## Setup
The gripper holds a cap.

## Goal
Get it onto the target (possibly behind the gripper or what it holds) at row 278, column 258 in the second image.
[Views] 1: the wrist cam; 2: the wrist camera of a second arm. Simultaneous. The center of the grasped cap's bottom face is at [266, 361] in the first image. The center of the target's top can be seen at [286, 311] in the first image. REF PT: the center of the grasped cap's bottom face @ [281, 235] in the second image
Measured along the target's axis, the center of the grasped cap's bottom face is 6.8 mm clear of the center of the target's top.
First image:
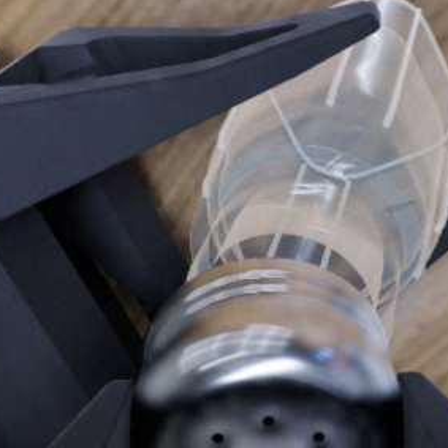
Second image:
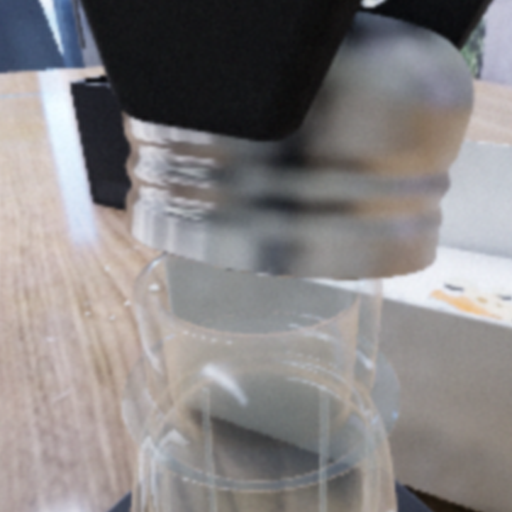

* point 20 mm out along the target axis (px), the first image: [256, 402]
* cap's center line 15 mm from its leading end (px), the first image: [268, 439]
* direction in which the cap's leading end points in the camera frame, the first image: [-0.03, -0.40, 0.92]
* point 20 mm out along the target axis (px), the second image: [253, 103]
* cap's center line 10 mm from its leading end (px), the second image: [291, 140]
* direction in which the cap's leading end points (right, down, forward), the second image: [-0.10, 0.92, 0.37]
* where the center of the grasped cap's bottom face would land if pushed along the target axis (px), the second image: [282, 290]
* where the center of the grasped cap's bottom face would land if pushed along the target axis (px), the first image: [276, 332]

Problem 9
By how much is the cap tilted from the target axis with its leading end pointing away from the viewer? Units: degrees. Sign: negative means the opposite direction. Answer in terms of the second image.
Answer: -11

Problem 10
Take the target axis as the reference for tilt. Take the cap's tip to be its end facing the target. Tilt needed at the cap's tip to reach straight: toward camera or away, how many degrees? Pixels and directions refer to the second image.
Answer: Away, 11°

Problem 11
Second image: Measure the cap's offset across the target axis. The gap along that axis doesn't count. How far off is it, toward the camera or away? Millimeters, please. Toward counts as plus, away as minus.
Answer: +3.1 mm

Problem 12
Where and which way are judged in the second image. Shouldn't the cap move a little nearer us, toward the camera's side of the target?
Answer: No

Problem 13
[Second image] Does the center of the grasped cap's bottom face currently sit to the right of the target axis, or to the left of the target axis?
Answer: right

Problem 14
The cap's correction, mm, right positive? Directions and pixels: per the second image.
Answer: -2.8 mm

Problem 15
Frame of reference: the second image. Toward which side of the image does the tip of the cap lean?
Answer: Left

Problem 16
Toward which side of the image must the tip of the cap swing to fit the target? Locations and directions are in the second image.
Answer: Right

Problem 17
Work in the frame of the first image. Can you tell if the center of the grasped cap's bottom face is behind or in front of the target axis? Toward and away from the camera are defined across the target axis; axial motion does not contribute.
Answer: behind

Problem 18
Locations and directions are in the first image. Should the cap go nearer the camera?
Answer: Yes
